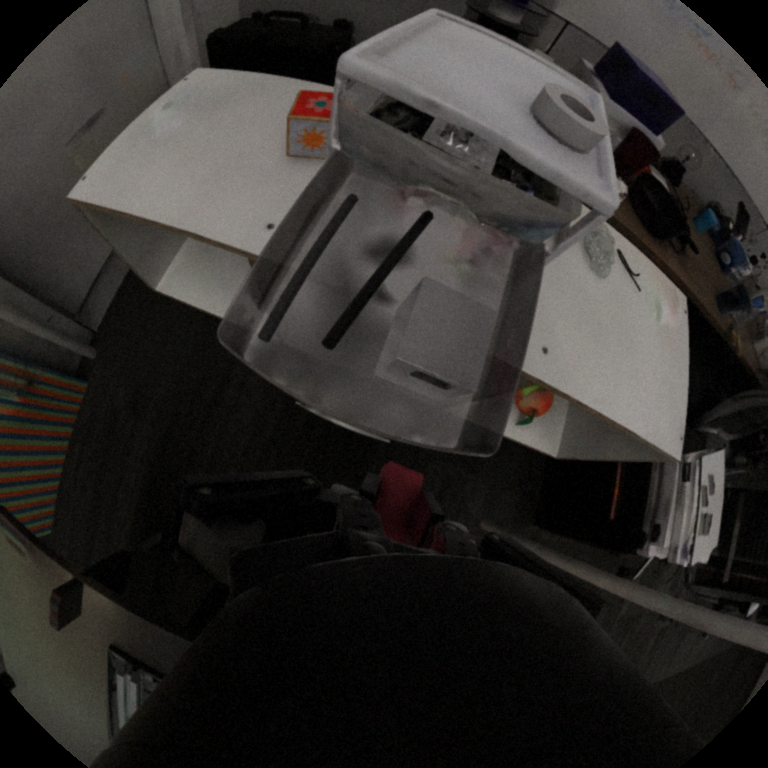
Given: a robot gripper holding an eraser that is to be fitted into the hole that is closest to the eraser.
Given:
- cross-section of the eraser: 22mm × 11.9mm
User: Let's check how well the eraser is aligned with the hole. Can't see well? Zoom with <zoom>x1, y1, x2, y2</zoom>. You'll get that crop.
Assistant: <zoom>290, 260, 580, 550</zoom>
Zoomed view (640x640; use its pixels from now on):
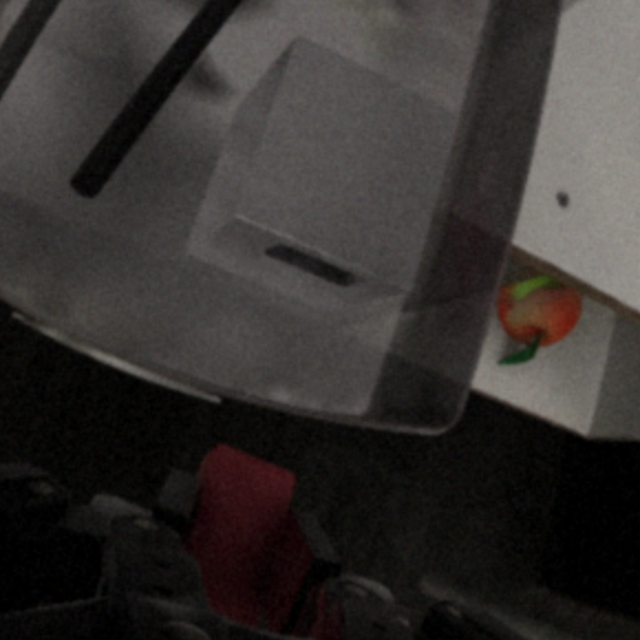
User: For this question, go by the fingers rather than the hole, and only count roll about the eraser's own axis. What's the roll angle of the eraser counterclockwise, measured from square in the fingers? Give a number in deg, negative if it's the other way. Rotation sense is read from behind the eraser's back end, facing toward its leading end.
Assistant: -10
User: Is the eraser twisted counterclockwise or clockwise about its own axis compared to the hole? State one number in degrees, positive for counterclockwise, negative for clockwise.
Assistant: 2
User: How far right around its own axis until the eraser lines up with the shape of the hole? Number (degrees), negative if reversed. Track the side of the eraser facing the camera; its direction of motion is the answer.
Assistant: 2
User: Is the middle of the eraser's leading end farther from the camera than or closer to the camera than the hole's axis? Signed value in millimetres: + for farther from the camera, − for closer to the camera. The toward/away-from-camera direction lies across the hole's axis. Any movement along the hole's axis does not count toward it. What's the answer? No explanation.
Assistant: 7.7
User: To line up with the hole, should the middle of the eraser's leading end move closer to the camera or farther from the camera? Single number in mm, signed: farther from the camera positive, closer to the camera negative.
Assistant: -7.7
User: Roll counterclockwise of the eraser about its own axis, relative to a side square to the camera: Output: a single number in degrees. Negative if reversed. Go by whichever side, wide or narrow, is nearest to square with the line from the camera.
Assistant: -17
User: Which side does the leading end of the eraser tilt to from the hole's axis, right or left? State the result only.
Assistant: Left
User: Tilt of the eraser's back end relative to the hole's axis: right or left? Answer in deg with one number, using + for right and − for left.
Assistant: 3
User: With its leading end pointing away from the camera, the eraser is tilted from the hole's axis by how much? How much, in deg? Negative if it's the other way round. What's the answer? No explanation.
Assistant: 26
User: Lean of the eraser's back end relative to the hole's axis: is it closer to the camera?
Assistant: Yes
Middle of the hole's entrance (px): x=314, y=266
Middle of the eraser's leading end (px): x=250, y=463
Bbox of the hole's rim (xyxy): [261, 243, 370, 287]
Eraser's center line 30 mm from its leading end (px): x=217, y=575
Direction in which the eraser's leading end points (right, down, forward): [0.28, -0.74, 0.62]
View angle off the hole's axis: 75°
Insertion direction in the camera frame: [0.33, -0.92, 0.21]
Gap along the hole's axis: 50.3 mm
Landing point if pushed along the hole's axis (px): x=313, y=274
